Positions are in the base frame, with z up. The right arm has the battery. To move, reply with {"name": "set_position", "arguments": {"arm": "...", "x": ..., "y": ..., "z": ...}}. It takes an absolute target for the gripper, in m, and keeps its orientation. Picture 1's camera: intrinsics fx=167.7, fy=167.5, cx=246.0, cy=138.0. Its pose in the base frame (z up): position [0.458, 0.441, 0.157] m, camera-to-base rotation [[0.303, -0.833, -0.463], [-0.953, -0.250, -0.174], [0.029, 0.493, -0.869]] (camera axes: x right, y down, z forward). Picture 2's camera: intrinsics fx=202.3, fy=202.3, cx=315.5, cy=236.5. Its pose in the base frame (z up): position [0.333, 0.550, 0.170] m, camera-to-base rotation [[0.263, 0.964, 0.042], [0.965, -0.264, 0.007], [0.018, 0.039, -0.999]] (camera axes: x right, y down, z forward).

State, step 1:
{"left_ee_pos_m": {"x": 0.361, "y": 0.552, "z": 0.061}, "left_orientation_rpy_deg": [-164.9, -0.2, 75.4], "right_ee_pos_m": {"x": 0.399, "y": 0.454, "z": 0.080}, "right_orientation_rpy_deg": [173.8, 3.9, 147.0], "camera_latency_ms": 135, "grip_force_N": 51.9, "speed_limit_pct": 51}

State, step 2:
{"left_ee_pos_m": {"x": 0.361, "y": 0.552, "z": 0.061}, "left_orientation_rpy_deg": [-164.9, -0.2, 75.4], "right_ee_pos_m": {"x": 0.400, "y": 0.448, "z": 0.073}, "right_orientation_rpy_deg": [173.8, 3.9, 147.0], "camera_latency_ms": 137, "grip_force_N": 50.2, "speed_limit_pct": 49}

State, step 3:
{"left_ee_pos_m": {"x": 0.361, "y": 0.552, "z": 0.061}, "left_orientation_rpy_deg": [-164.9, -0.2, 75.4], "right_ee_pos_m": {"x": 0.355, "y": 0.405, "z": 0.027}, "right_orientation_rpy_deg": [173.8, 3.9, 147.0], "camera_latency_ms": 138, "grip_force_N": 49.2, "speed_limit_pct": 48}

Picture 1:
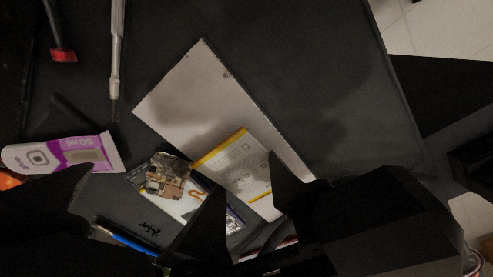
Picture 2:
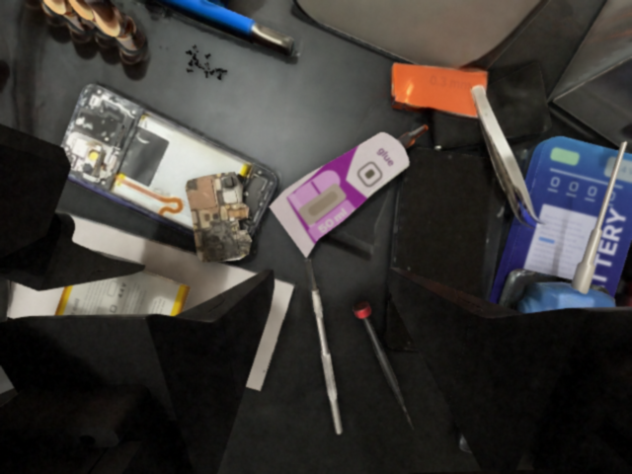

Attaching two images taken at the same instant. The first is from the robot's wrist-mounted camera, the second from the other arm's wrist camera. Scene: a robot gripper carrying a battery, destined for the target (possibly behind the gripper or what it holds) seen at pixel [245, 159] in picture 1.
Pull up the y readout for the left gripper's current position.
0.552 m
